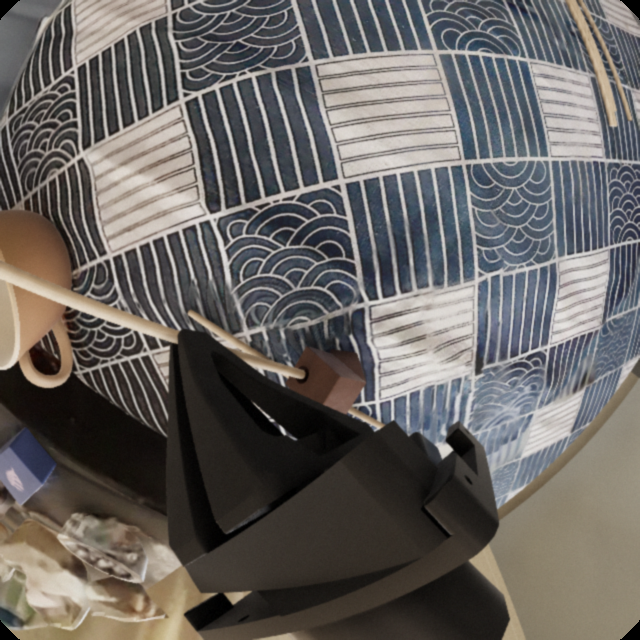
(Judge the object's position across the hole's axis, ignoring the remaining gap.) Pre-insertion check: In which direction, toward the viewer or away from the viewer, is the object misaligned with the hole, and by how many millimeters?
Toward the viewer, 2.9 mm
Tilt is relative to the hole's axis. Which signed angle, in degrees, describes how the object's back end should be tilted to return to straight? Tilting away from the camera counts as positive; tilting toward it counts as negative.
+7°
